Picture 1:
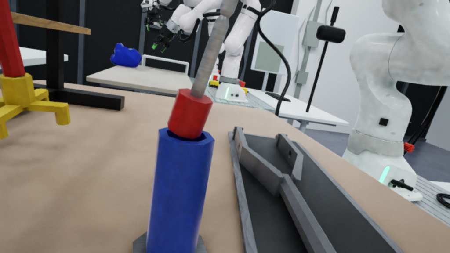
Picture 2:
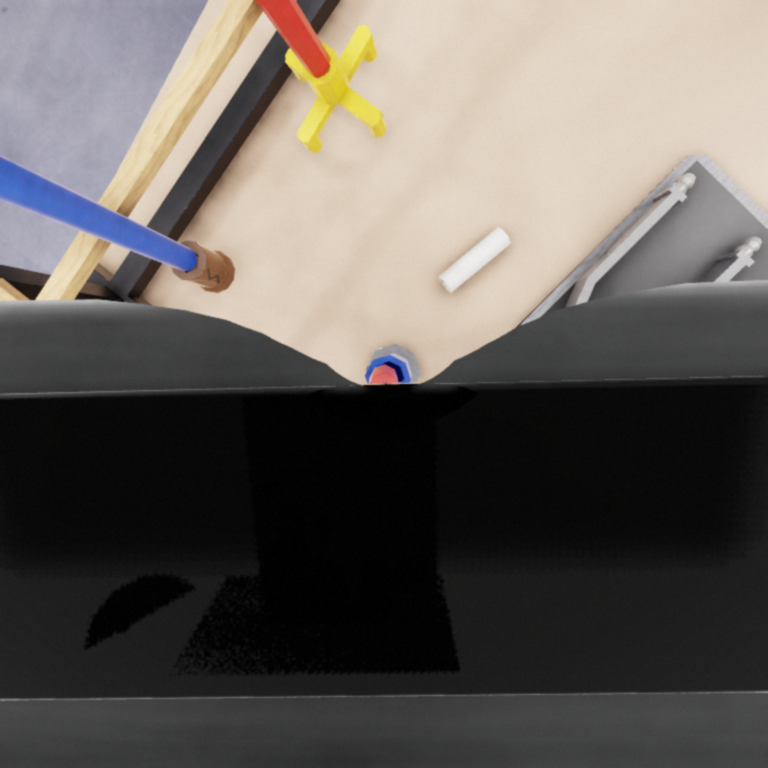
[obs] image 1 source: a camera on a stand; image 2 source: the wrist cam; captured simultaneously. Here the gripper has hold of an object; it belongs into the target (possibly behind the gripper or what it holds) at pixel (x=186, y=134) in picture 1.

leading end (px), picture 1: (183, 130)
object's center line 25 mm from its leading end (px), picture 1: (198, 88)
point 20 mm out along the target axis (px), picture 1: (191, 99)
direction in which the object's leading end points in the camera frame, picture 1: [-0.37, 0.87, 0.34]
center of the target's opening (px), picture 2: (387, 377)
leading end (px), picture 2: (383, 378)
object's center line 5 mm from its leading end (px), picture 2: (383, 380)
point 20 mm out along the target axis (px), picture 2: (385, 380)
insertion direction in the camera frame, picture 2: [0.07, -0.09, 0.99]
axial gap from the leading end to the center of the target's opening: 2.8 mm
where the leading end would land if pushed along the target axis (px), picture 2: (384, 377)
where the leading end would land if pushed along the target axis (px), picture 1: (183, 134)
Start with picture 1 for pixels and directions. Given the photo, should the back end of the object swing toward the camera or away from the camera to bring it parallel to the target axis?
away
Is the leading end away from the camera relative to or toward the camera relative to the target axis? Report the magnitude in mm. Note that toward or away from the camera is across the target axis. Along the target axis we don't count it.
1.6 mm toward
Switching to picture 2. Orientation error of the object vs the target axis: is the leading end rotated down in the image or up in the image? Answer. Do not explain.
up
